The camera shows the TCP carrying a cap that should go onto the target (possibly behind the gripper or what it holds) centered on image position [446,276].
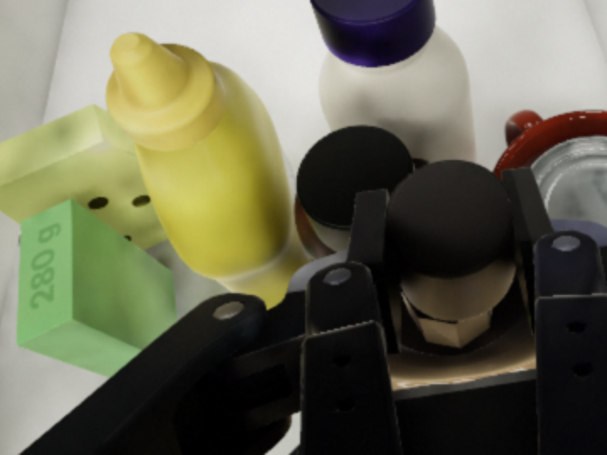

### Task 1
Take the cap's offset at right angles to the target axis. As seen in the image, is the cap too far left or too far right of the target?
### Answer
Too far right
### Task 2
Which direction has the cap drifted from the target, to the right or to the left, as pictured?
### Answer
It has drifted to the right.
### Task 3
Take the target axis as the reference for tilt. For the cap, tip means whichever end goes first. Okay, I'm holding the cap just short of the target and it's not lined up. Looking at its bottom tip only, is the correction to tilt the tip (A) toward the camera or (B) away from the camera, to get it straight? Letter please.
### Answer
B
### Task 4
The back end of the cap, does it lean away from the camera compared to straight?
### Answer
Yes
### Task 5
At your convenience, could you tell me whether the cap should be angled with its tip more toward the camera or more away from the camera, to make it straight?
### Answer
Away
